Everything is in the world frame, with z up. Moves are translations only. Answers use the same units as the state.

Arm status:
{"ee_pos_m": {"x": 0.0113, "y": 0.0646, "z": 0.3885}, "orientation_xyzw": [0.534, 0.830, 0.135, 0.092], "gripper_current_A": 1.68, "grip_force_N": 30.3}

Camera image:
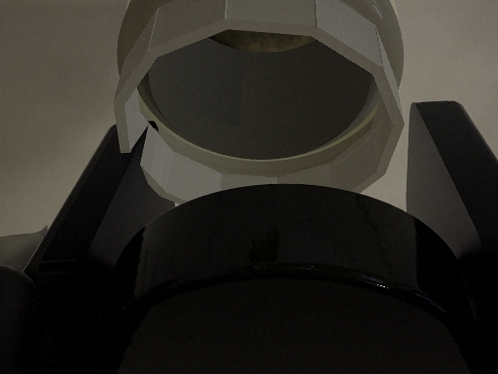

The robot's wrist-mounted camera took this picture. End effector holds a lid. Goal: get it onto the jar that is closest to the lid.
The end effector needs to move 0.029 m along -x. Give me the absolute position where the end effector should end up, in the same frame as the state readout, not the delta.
{"x": -0.0177, "y": 0.0646, "z": 0.3885}

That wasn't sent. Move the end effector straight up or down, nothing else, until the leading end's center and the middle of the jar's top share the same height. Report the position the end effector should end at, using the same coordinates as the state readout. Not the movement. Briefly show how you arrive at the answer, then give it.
Now at {"x": 0.0113, "y": 0.0646, "z": 0.3885}
Move by {"x": 0.0000, "y": 0.0000, "z": -0.0192}
x: 0.0113 + 0.0000 = 0.0113
y: 0.0646 + 0.0000 = 0.0646
z: 0.3885 - 0.0192 = 0.3693
Answer: {"x": 0.0113, "y": 0.0646, "z": 0.3693}
